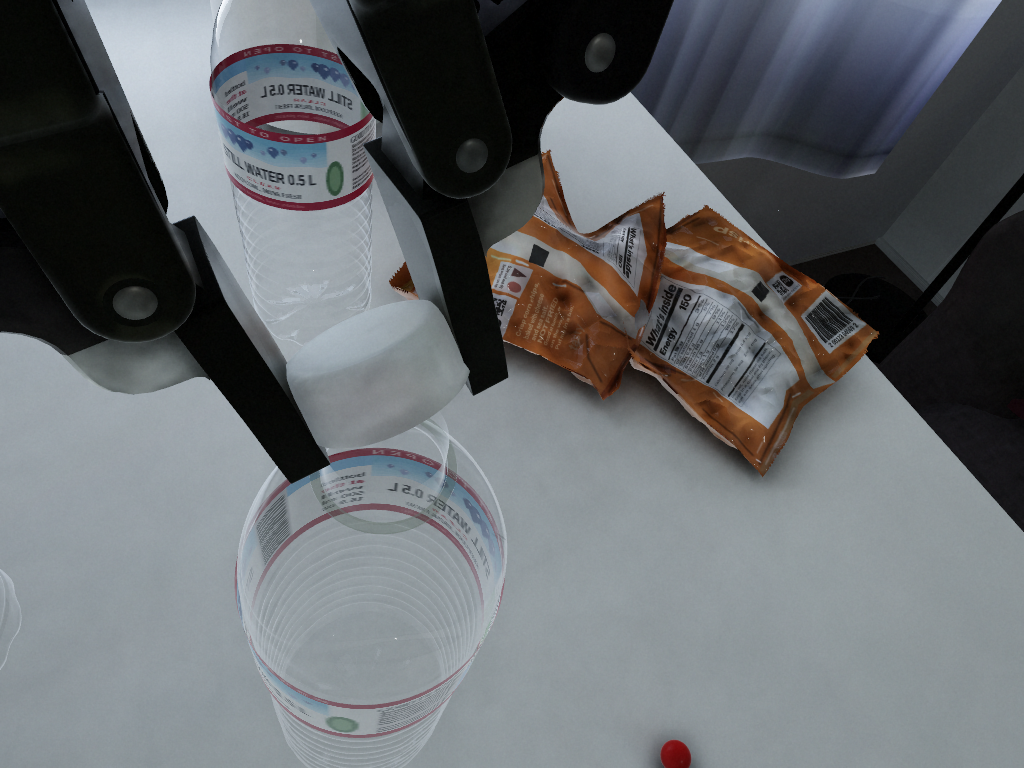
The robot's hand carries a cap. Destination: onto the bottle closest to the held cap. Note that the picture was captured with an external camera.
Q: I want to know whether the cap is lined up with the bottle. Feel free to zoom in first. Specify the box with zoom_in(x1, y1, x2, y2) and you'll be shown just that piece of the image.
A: zoom_in(270, 280, 530, 540)
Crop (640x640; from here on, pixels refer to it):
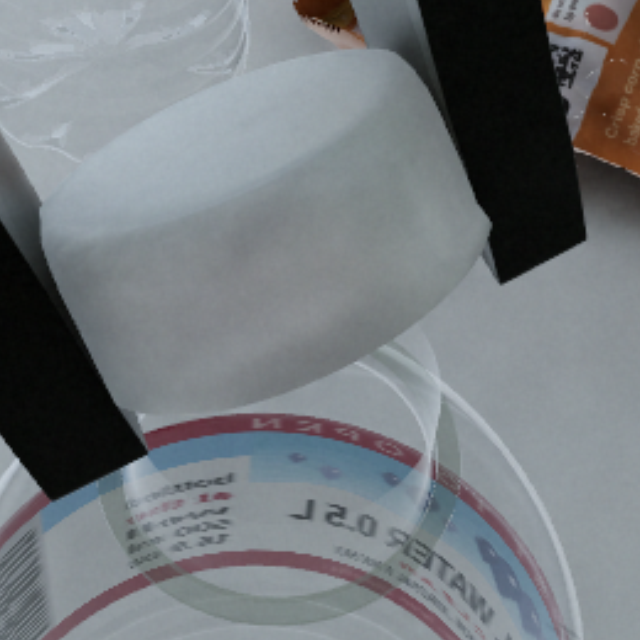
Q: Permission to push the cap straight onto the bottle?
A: No. Tilt the cap's top 27 degrees right and 29 degrees to the near side, pivoting on its bottom. Then push it straight on.
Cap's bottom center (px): (296, 290)
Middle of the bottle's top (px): (287, 385)
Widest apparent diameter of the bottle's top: 315 px
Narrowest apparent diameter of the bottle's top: 263 px
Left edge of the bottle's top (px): (127, 376)
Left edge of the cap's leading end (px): (99, 364)
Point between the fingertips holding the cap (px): (286, 275)
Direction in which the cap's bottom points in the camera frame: [0.33, 0.84, 0.44]
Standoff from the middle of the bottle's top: 12.1 mm
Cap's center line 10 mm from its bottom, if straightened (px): (303, 199)
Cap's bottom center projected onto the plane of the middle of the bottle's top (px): (289, 384)
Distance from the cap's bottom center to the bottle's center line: 0.2 mm
